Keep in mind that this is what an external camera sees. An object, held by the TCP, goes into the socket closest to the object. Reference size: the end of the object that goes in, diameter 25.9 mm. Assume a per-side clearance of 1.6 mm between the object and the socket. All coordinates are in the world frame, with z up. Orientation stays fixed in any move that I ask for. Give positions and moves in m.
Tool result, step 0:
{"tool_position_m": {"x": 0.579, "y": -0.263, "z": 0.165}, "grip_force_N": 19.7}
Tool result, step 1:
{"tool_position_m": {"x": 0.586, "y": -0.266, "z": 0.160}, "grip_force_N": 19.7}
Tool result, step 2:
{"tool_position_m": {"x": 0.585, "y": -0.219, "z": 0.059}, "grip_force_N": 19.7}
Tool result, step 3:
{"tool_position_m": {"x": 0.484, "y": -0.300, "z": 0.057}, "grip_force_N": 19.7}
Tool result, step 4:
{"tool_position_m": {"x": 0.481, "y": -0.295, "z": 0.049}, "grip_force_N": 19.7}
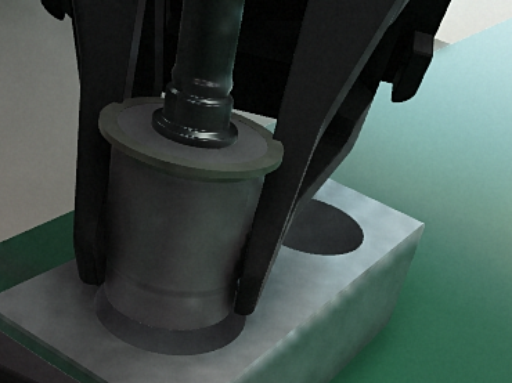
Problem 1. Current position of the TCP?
{"x": 0.481, "y": -0.295, "z": 0.049}
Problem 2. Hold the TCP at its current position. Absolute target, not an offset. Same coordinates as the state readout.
{"x": 0.481, "y": -0.295, "z": 0.049}
